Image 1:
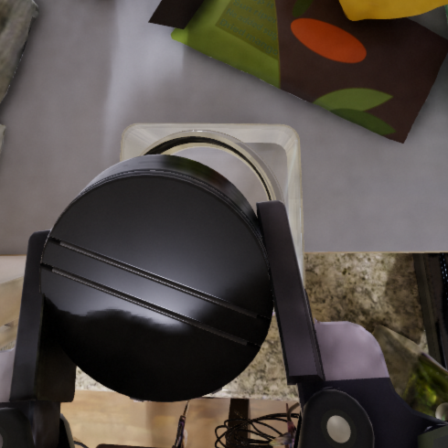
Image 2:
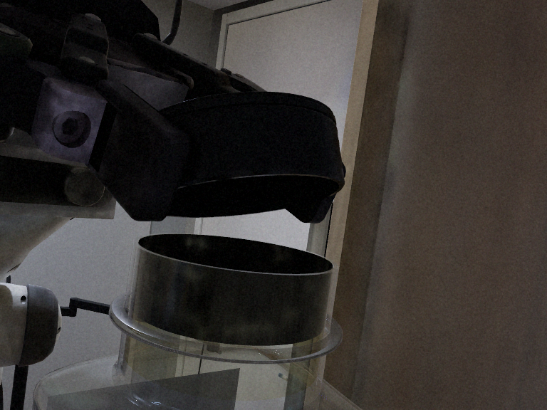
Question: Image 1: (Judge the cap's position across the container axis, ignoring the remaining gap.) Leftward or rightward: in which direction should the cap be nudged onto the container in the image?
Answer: Rightward
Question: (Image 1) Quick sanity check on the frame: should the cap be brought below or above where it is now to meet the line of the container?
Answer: Above
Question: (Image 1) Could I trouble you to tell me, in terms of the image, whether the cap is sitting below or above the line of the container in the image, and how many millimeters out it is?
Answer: Below, 10.0 mm
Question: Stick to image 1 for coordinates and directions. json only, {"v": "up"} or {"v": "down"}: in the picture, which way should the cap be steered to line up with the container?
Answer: {"v": "up"}
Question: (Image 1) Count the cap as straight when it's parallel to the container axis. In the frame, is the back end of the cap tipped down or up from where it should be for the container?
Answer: down
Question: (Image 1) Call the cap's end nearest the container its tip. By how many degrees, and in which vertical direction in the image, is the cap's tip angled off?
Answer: 19° up
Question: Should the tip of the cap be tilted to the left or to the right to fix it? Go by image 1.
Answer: The tip should be tilted to the right.
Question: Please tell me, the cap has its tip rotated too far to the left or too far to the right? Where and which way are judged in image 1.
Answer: Too far to the left.
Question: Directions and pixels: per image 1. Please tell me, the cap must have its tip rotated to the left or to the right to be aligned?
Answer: To the right.
